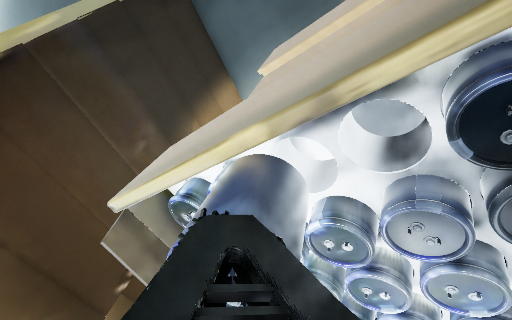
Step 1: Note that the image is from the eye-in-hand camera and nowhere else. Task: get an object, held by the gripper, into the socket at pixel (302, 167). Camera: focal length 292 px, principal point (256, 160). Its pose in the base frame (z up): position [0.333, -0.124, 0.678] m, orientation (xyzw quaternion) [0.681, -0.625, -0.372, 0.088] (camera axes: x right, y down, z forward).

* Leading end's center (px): (264, 193)
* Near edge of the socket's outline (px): (316, 141)
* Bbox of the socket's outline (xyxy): [269, 137, 337, 193]
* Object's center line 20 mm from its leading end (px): (252, 222)
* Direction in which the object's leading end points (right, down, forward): [0.24, -0.44, 0.86]
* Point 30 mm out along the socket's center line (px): (284, 204)
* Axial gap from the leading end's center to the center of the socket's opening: 42.4 mm
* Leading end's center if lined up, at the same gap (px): (275, 223)
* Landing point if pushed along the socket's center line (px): (294, 139)
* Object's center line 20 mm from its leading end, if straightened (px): (244, 228)
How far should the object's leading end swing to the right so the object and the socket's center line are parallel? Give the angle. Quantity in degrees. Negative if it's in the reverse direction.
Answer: 5
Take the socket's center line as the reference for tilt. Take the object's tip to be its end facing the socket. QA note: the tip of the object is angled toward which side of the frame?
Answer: Left
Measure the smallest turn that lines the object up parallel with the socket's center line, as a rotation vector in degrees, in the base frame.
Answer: [-10, -12, 0]
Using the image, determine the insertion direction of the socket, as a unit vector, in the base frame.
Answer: [0.00, 0.00, -1.00]
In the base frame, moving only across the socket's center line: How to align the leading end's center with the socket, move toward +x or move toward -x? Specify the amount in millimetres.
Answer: 17.5 mm -x
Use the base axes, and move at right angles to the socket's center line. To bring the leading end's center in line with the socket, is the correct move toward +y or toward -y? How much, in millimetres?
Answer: 4.8 mm -y
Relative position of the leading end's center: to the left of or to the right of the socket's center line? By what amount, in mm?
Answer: 10.4 mm left
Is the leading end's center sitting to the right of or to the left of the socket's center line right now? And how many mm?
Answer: 10.4 mm left
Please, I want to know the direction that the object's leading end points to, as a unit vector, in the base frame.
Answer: [-0.20, 0.17, -0.97]
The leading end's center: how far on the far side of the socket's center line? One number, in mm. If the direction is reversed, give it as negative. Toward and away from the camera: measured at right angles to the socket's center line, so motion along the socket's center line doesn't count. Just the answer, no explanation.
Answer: -14.8
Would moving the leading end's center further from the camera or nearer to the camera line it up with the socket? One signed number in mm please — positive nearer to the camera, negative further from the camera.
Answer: -14.8
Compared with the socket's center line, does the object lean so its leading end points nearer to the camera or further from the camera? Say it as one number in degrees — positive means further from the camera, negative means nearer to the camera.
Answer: 14
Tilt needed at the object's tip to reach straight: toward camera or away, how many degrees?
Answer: Toward, 14°
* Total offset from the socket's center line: 18.1 mm
